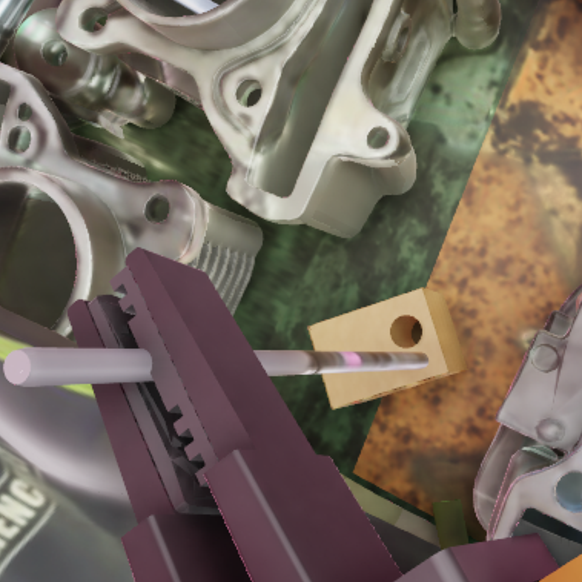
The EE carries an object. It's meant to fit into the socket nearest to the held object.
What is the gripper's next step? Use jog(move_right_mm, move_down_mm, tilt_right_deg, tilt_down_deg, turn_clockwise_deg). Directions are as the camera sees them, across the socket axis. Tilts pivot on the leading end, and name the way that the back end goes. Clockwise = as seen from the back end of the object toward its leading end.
jog(-10.0, -9.2, 6, 1, 0)
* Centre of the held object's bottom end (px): (422, 360)
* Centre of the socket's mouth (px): (406, 331)
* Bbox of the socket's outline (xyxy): [390, 315, 422, 348]
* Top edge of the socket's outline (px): (406, 314)
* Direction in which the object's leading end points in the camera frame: [0.34, 0.07, 0.94]

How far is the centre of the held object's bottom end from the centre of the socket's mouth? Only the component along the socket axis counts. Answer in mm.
Hard to tell from nearly end-on: roughly 7 to 35 mm. A look from the side would settle it.
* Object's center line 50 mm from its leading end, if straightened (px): (380, 363)
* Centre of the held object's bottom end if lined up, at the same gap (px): (389, 330)
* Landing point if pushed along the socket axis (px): (435, 359)
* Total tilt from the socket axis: 6°
